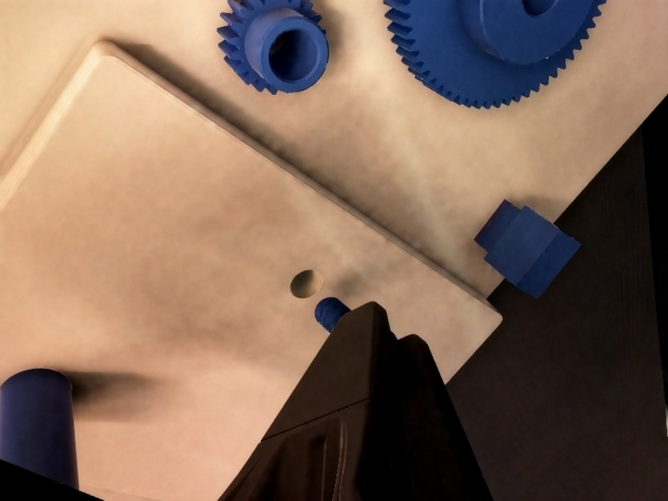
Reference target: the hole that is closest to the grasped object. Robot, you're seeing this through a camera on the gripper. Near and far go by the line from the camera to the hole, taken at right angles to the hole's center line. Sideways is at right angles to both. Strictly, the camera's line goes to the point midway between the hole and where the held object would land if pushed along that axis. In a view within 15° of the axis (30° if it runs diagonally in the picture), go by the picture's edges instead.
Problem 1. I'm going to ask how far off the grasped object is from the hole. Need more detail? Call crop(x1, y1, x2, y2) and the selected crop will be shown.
crop(280, 260, 390, 370)
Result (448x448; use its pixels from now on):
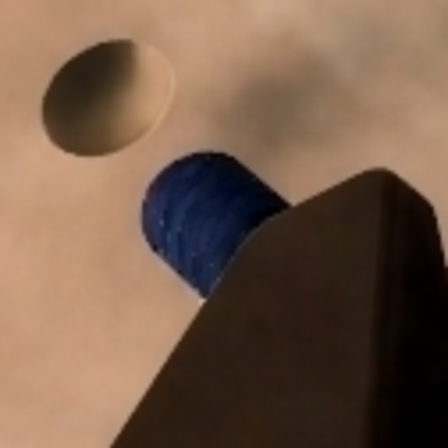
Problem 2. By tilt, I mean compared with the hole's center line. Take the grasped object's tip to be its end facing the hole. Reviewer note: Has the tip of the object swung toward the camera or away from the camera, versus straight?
The tip has swung 11° away from the camera.
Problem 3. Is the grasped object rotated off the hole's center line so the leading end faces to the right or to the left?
left
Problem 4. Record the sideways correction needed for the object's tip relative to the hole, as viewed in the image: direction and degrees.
Right, 8°
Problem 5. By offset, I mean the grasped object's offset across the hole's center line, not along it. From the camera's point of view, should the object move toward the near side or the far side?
Toward the near side.
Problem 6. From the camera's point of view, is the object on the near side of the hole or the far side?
The far side.
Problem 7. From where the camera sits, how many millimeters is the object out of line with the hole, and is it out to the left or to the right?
1.0 mm, to the right
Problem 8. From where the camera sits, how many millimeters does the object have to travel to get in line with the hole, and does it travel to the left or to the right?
1.0 mm, to the left
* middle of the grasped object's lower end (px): [195, 205]
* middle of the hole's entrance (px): [108, 100]
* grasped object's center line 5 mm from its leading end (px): [226, 233]
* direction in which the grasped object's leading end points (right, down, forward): [-0.41, -0.28, 0.87]
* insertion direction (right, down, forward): [-0.38, -0.50, 0.78]
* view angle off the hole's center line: 40°
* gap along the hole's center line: 6.2 mm
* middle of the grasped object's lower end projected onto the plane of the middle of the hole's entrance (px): [161, 153]
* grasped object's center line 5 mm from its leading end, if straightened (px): [224, 249]
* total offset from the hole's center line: 6.6 mm
